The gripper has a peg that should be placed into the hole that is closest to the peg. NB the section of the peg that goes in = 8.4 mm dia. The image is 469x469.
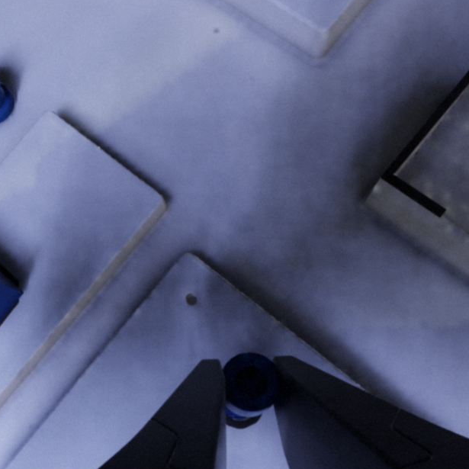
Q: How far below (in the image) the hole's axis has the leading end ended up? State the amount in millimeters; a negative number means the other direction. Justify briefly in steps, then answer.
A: Leading end at (238, 404), hole at (240, 404)
Gap along the axis ≈ 2.6 mm
Pushed straight in, it lands at (238, 403)
Its miss has a component of 0.6 px toward the top of the picture
Scale that way ≈ 3.78 px/mm
Offset = 0.6 / 3.78 = 0.2 mm
=> -0.2

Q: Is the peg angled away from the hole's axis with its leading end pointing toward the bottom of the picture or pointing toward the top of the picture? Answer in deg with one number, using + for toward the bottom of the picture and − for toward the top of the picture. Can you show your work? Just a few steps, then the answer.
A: Leading end at (238, 404)
20 mm back along its center line: (245, 390)
If it were straight, that would be at (236, 408)
The difference has a component of 17.5 px toward the top of the picture
At about 4.53 px/mm, that's 17.5 / 4.53 = 3.9 mm
Its back end leans asin(3.9 / 20) = 11° that way, so its leading end points toward the bottom of the picture
=> 11

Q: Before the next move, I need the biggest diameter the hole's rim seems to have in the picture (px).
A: 33

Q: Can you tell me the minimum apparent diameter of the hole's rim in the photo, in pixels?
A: 32

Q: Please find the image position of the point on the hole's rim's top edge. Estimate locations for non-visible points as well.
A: (239, 387)

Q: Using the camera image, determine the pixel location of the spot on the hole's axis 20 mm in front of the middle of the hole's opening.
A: (238, 408)

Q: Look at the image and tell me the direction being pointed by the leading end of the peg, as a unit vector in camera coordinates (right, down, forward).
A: [0.04, 0.34, 0.94]

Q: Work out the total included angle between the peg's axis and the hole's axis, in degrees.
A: 13
